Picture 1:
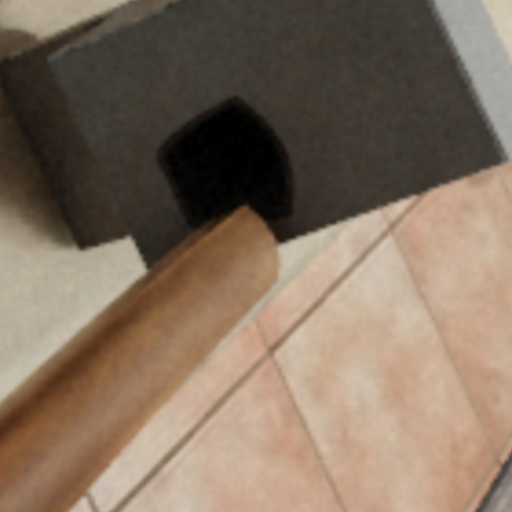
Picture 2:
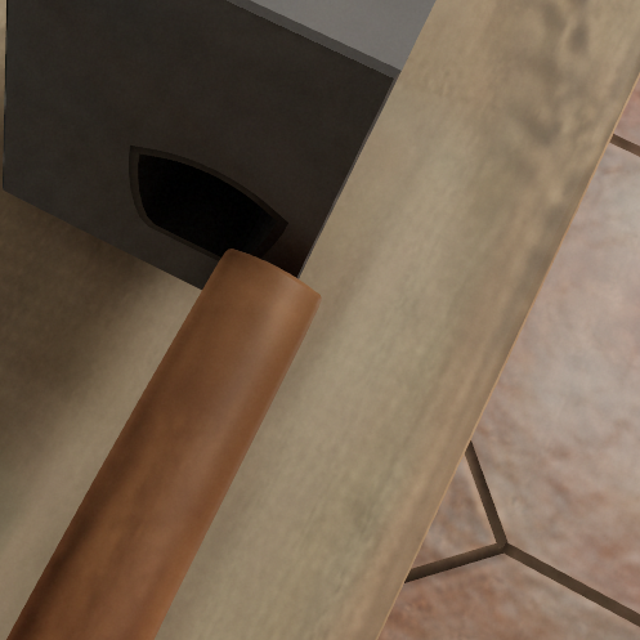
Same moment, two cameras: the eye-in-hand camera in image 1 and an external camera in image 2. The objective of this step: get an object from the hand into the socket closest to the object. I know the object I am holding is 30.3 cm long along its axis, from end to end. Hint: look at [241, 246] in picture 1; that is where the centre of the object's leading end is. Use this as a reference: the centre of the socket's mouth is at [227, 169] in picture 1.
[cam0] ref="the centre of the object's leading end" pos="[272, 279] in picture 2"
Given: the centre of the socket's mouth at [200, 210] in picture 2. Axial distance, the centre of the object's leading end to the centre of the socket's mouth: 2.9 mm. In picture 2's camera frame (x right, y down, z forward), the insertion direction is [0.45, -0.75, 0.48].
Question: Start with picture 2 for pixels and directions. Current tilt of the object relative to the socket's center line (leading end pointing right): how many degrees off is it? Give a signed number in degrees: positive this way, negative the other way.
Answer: 1
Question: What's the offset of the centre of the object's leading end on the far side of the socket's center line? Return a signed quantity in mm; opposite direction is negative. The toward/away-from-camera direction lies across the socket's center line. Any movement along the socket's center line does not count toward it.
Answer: 1.6
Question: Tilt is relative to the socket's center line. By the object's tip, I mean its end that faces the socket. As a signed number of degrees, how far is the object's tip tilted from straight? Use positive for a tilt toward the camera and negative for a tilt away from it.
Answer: +11°
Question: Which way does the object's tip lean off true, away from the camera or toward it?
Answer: Toward
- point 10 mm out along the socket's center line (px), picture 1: [209, 191]
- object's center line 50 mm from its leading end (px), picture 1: [65, 411]
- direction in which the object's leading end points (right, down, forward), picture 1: [0.49, -0.21, 0.84]
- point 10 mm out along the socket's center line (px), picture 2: [163, 276]
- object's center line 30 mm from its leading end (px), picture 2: [151, 506]
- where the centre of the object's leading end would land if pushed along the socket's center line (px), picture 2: [282, 260]
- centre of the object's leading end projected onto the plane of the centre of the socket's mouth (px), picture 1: [245, 239]
